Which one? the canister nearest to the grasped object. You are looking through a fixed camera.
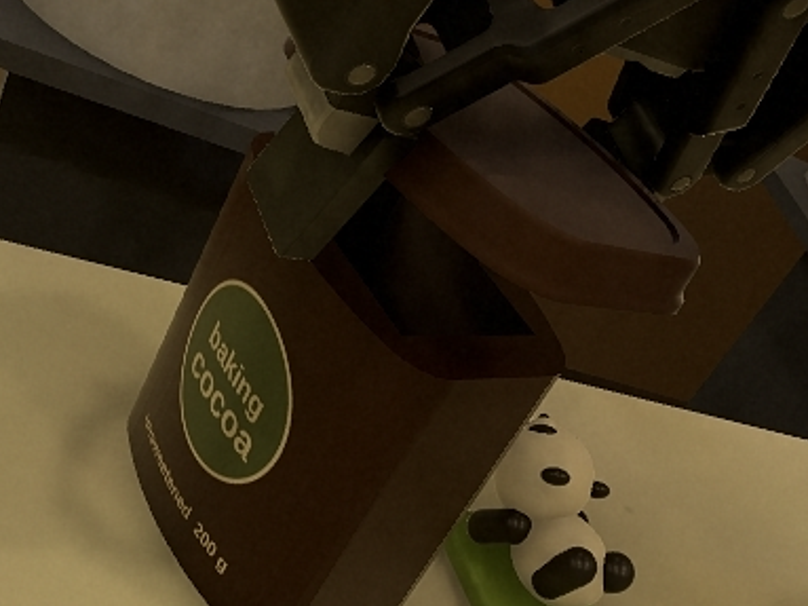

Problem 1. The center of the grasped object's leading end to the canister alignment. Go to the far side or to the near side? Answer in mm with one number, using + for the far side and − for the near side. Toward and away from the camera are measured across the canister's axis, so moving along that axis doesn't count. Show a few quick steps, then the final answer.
Bottom at (475, 171), canister at (406, 248)
Gap along the axis ≈ 37.1 mm
Pushed straight on, it lands at (400, 302)
Its miss has a component of 50.1 px to the near side
Scale that way ≈ 2.03 px/mm
Offset = 50.1 / 2.03 = 24.7 mm
Answer: 24.7

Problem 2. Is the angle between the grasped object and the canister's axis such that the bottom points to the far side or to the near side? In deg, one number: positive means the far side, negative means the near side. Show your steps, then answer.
If it were straight, the grasped object would be seen about 67° from end-on
It's seen about 73° from end-on
Its top leans 73 - 67 = 6° to the far side, so its bottom points to the near side
Answer: -6

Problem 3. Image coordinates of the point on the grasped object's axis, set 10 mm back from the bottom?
(498, 131)

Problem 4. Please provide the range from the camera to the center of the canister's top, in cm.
30.6 cm

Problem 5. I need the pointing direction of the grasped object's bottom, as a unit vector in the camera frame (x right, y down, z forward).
[-0.47, 0.78, 0.42]

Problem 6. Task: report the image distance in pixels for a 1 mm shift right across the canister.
4.1

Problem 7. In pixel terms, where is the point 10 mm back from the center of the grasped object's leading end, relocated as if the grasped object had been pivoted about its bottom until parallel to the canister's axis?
(497, 132)
